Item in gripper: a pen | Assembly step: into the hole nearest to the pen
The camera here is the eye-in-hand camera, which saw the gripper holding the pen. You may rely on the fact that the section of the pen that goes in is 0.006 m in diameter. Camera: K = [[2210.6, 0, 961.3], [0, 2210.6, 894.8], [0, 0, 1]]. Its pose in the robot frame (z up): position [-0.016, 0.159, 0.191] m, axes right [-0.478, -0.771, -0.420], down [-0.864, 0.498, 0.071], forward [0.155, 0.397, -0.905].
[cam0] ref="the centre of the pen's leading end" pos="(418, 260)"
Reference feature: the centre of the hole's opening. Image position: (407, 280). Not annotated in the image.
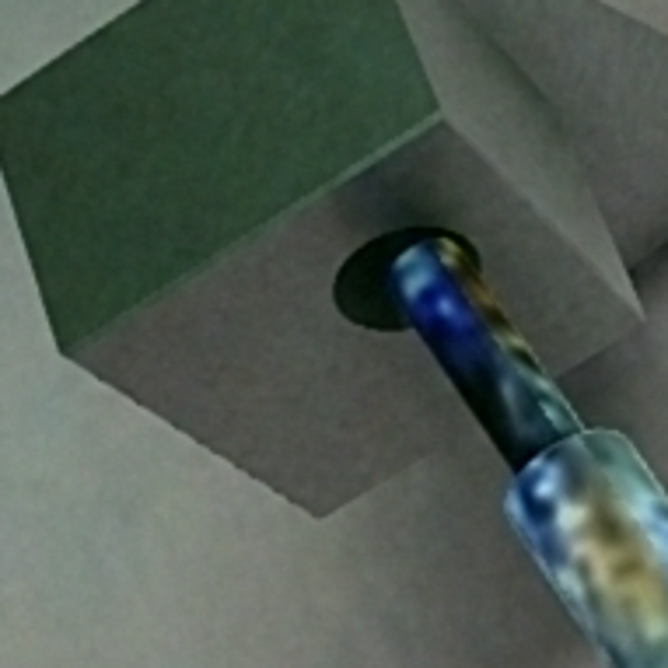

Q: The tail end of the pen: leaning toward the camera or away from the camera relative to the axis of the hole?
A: Away

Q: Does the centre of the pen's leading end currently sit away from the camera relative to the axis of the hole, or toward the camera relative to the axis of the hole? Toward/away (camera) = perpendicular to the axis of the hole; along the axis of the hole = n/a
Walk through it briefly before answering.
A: Leading end at (418, 260), hole at (407, 280)
Gap along the axis ≈ 1.1 mm
Pushed straight in, it lands at (413, 247)
Its miss has a component of 29.0 px toward the camera
Scale that way ≈ 9.18 px/mm
Offset = 29.0 / 9.18 = 3.2 mm
Answer: Toward

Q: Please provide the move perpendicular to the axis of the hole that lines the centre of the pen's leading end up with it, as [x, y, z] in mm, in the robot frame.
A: [-0.4, 2.7, -2.0]

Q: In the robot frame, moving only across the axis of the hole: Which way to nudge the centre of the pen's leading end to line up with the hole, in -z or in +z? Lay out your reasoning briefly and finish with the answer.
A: Move right ≈ -1.2 mm, along [-0.11, -0.84, -0.53]
Move away from the camera ≈ 3.2 mm, along [-0.17, 0.54, -0.82]
z: -1.2 × -0.53 + 3.2 × -0.82 = -2.0 mm
Answer: -z

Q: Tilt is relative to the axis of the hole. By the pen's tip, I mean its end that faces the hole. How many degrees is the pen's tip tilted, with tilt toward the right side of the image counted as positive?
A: -12°

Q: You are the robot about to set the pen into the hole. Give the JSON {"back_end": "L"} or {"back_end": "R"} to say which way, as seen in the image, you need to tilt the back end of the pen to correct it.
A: {"back_end": "L"}

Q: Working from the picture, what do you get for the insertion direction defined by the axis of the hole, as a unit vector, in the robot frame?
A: [0.98, 0.00, -0.20]

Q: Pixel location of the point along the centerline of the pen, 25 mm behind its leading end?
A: (605, 533)

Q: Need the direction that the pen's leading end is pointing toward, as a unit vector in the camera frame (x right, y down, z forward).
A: [-0.56, -0.81, 0.15]

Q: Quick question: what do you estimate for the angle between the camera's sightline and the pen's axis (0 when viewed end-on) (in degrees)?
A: 61°

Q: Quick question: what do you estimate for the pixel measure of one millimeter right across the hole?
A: 13.7
